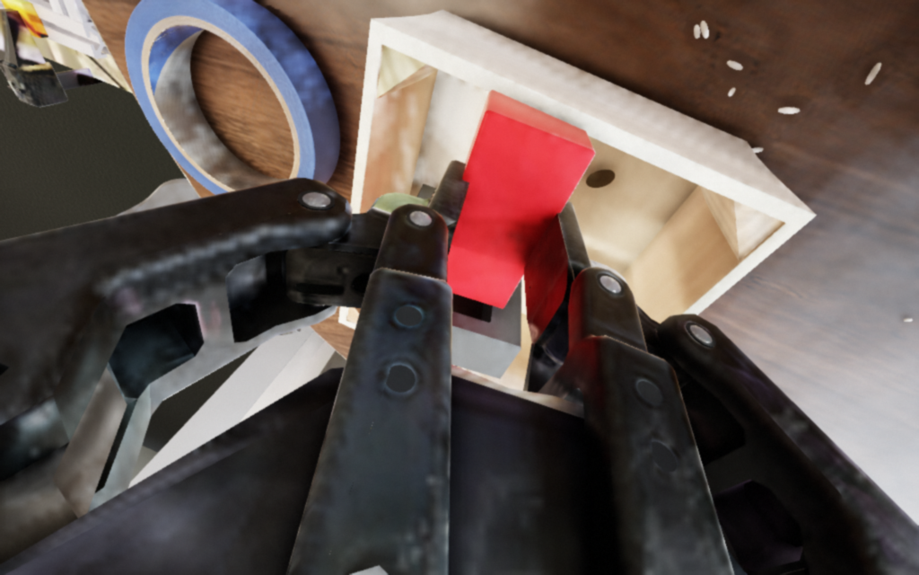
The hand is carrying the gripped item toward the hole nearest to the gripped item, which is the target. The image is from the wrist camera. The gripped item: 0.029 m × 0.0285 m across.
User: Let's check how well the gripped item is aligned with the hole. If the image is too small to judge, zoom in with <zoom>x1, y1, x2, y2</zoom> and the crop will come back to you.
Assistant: <zoom>290, 60, 660, 430</zoom>
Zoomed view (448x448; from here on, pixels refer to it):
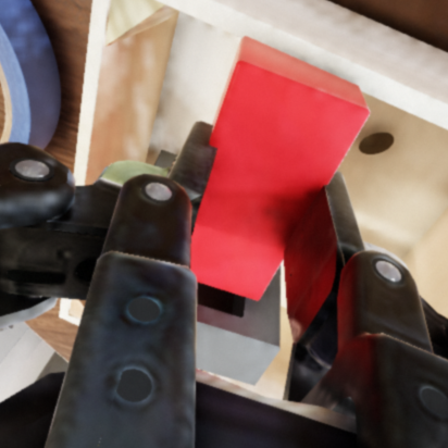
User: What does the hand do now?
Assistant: Move the gripped item 0.3 cm left and 0.4 cm to the near side. Then push it straight in.
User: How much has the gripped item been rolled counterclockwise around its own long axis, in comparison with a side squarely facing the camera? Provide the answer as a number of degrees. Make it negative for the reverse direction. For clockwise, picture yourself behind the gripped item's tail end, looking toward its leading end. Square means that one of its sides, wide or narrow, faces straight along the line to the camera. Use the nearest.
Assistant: 9.7
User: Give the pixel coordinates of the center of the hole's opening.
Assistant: (200, 268)
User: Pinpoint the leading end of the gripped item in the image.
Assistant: (217, 256)
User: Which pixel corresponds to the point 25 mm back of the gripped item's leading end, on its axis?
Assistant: (246, 191)
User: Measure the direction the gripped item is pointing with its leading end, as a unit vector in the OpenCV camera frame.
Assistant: [-0.30, 0.68, 0.66]
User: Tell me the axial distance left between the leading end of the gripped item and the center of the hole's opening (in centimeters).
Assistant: 0.4 cm
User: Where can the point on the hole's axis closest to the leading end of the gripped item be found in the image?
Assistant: (204, 259)
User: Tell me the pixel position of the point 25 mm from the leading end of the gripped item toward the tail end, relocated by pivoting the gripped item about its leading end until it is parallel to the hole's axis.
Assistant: (245, 191)
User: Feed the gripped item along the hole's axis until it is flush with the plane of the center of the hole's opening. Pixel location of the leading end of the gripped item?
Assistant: (213, 265)
